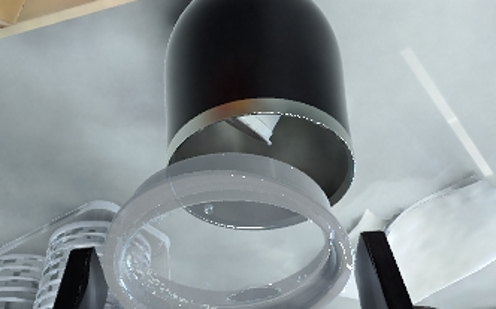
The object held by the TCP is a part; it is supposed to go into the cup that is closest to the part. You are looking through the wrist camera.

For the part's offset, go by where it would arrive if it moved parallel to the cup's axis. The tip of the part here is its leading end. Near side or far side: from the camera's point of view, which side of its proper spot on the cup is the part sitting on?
Near side
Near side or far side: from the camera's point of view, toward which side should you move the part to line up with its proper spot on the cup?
Far side
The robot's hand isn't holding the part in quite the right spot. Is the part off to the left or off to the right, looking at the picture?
It's off to the left.
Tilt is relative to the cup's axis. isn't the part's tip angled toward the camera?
no
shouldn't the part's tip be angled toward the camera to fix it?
yes
